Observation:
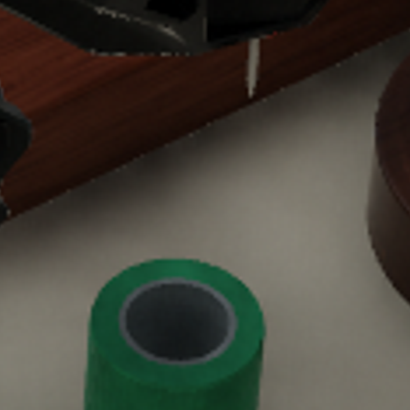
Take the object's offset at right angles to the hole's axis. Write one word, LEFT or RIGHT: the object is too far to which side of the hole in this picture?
RIGHT
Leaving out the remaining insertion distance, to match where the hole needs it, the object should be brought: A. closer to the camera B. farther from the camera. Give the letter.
A
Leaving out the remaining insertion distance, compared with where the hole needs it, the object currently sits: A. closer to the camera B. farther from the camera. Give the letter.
B
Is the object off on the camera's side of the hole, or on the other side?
the other side
